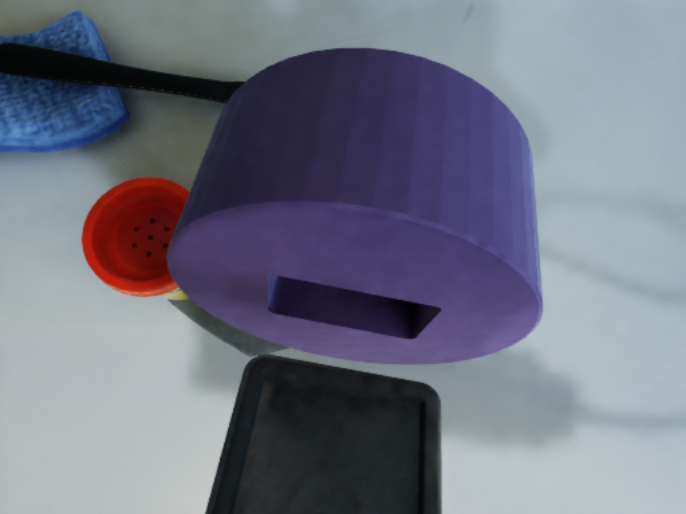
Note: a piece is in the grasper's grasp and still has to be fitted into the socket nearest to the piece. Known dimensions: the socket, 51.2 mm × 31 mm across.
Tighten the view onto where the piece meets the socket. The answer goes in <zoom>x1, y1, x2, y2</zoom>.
<zoom>190, 104, 600, 514</zoom>
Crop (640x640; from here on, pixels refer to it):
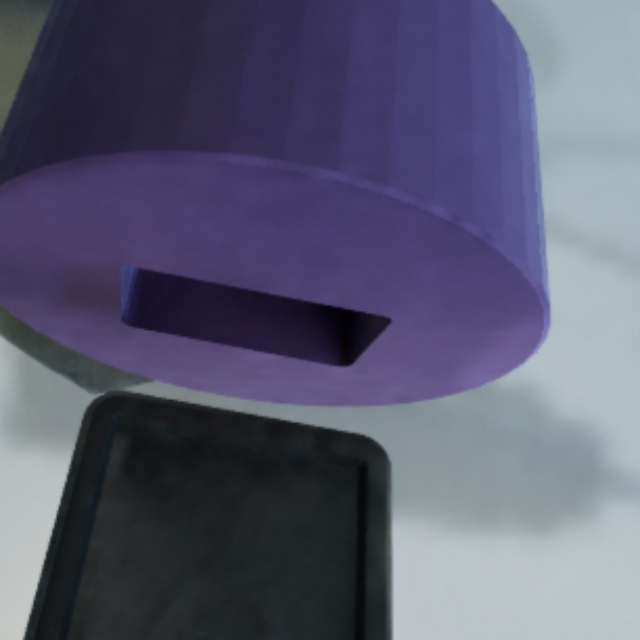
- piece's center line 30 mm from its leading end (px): (205, 629)
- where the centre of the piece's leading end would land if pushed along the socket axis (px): (250, 312)
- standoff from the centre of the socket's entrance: 0.0247 m
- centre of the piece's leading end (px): (231, 439)
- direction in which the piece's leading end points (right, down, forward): [0.13, -0.80, 0.59]

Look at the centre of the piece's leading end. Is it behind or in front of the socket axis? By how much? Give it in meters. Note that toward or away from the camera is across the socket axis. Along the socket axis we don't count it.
in front, 0.0051 m

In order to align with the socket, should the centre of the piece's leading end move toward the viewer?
no

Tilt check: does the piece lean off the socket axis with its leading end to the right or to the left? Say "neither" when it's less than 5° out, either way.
neither

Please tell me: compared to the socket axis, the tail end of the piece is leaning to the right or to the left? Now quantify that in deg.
right, 1°

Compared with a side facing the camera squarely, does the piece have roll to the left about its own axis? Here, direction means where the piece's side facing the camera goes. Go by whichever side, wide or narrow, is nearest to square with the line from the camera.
no
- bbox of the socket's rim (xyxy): [120, 264, 395, 368]

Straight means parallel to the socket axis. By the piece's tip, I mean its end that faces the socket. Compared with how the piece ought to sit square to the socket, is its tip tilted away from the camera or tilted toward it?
Away from the camera

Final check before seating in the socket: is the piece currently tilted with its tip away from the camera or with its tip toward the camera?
It is tilted with its tip 7° away from the camera.
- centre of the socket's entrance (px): (246, 321)
